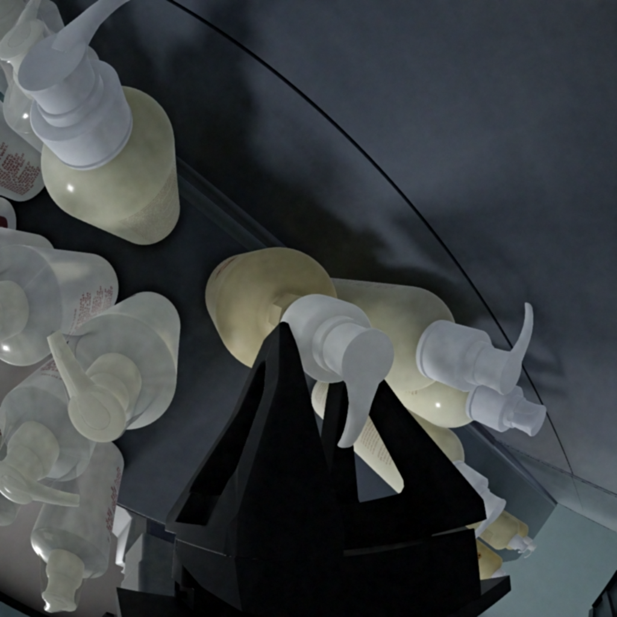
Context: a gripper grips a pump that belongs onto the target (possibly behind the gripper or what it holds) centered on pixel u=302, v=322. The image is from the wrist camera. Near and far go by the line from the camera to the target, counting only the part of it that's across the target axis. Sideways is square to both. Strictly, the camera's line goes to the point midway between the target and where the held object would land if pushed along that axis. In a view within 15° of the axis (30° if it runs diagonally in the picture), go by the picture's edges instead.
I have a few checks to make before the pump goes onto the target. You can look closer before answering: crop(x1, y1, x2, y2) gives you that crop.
crop(230, 230, 410, 410)
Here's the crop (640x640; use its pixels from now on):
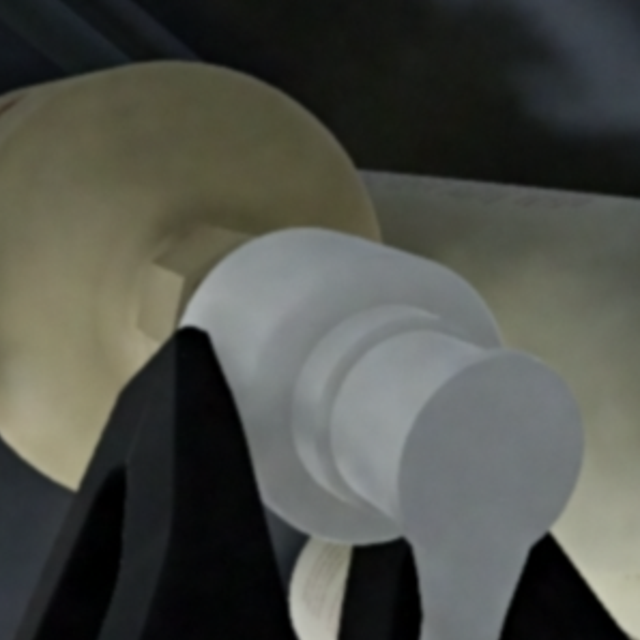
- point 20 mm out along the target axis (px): (323, 359)
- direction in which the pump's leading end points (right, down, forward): [-0.37, -0.14, 0.92]
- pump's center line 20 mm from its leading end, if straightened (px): (384, 401)
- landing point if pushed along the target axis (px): (240, 330)
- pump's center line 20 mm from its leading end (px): (383, 404)
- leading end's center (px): (300, 360)

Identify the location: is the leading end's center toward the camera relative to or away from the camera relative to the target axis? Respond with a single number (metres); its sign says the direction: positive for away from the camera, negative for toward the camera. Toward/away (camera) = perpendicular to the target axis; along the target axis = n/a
-0.0021

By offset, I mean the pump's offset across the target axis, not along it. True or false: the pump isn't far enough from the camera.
True
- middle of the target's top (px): (258, 329)
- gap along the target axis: 0.0192 m
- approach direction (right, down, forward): [-0.38, -0.13, 0.92]

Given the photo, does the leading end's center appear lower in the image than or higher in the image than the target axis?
lower

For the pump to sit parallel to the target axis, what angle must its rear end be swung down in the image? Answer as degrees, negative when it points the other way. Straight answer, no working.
-0.9

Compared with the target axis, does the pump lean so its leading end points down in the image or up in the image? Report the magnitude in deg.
0.9° up
